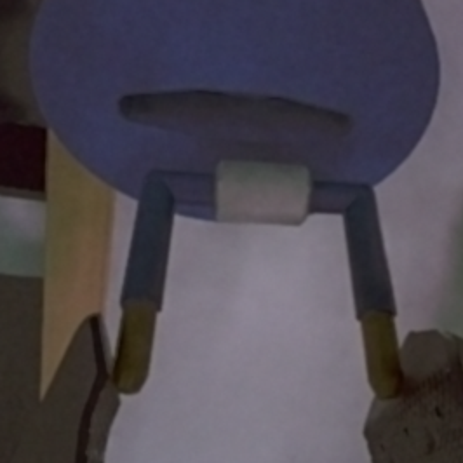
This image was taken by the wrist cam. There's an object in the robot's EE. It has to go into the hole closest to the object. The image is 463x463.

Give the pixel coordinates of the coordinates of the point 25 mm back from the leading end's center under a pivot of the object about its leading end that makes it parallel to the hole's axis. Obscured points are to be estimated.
(260, 237)
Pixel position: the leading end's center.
(261, 169)
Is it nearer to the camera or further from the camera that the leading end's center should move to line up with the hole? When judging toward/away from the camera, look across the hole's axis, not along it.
Nearer
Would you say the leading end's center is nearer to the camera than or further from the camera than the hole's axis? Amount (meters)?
0.012 m further
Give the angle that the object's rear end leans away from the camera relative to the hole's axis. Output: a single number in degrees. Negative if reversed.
0
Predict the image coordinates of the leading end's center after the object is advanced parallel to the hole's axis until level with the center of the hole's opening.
(261, 144)
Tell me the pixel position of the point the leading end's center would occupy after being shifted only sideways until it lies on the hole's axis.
(236, 142)
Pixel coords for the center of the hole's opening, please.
(237, 117)
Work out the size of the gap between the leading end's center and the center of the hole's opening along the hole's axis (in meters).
0.010
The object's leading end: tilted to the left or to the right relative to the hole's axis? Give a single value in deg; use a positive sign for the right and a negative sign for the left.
-1
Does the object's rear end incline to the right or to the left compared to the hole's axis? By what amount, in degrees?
1 degree right
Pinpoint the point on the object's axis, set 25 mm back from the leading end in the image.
(261, 237)
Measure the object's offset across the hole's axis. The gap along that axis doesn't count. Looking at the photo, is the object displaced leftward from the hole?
No
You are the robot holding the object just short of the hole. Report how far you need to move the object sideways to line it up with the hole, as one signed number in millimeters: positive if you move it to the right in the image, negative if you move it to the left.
-8 mm
